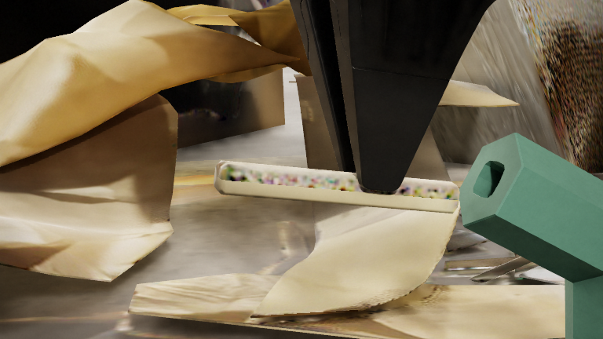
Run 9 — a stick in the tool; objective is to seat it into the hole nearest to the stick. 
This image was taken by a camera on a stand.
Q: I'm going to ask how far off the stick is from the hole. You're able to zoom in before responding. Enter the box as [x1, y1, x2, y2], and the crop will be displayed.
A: [290, 30, 530, 270]
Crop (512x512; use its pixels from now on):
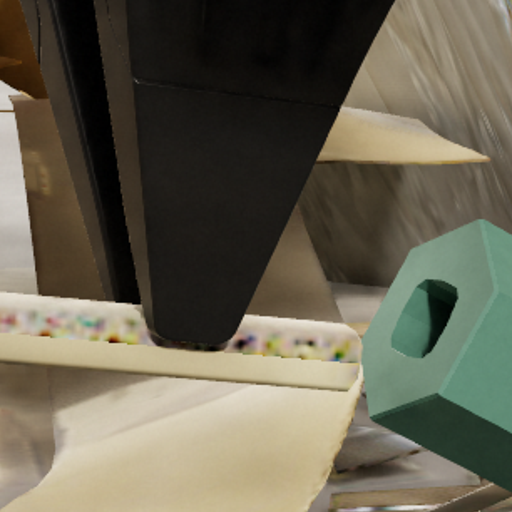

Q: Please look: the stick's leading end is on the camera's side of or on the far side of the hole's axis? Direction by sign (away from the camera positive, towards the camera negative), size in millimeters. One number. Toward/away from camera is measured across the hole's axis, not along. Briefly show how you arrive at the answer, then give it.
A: Leading end at (348, 357), hole at (423, 318)
Gap along the axis ≈ 5.8 mm
Pushed straight in, it lands at (382, 375)
Its miss has a component of 9.2 px away from the camera
Scale that way ≈ 3.46 px/mm
Offset = 9.2 / 3.46 = 2.7 mm
Final answer: 2.7
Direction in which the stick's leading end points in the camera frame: [0.94, 0.09, 0.32]
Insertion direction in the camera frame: [0.84, 0.43, 0.33]
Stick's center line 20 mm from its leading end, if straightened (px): (228, 295)
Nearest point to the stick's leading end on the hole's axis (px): (389, 300)
